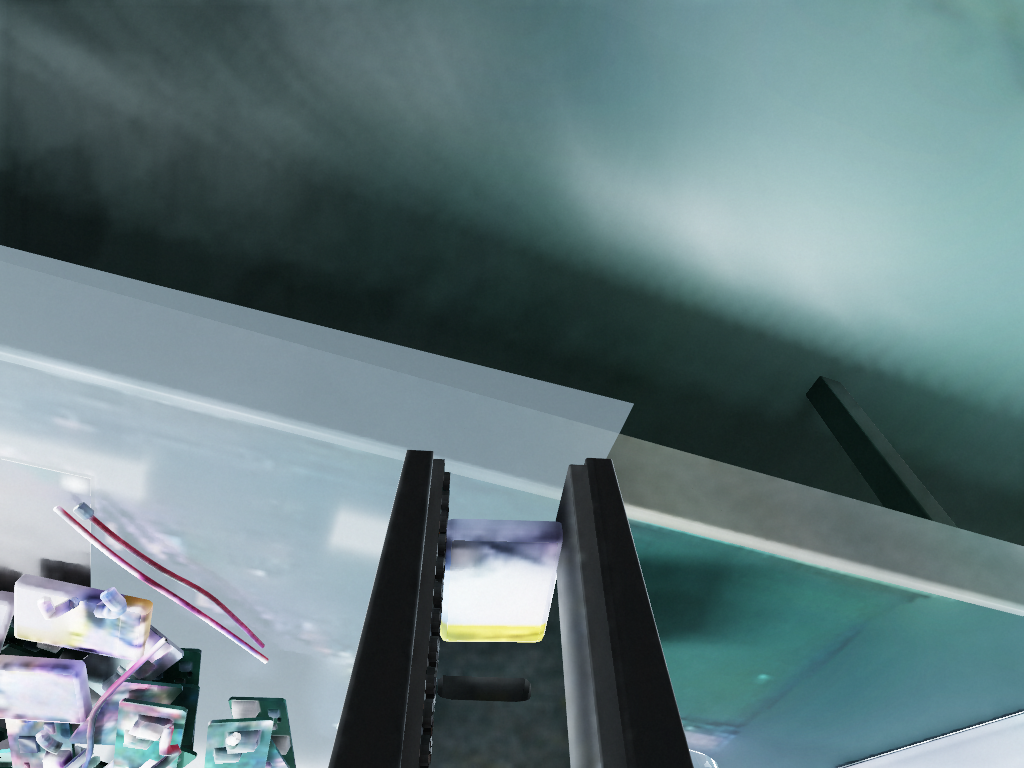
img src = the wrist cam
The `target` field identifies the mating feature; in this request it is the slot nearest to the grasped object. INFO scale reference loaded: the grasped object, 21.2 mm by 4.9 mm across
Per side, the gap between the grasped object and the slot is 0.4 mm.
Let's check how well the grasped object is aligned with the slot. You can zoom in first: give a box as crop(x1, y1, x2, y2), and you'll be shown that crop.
crop(300, 438, 630, 768)
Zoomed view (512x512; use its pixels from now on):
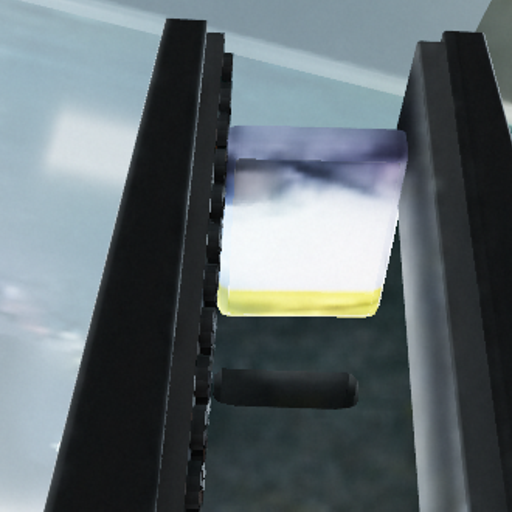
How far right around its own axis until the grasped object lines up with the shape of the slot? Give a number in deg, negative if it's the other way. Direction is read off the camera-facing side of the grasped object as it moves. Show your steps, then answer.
Across its leading end, its midline runs from x=217, y=304 to x=376, y=305
Matched to the slot, that would run from x=217, y=302 to x=376, y=307
So it's rolled about 2° right
So: -2
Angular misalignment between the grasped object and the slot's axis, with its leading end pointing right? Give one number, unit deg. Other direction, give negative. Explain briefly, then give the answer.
Leading end at x=297, y=305
30 mm back along its center line: x=316, y=154
If it were straight, that would be at x=319, y=148
The difference has a component of 2.3 px left
At about 8.75 px/mm, that's 2.3 / 8.75 = 0.3 mm
Its tail end leans asin(0.3 / 30) = 1° that way, so its leading end points right
So: 1
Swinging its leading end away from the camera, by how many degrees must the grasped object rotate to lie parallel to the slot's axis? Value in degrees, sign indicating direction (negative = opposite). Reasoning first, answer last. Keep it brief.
Leading end at x=297, y=305
30 mm back along its center line: x=316, y=154
If it were straight, that would be at x=319, y=148
The difference has a component of 6.3 px toward the camera
At about 6.66 px/mm, that's 6.3 / 6.66 = 0.9 mm
Its tail end leans asin(0.9 / 30) = 2° that way, so its leading end points away from the camera
So: -2
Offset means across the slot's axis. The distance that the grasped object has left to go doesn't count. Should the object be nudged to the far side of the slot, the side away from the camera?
Yes
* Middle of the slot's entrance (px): x=286, y=388
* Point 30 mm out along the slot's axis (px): x=303, y=265
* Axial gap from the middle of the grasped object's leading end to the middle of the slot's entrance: 26.1 mm
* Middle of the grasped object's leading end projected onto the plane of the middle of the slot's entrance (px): x=282, y=410
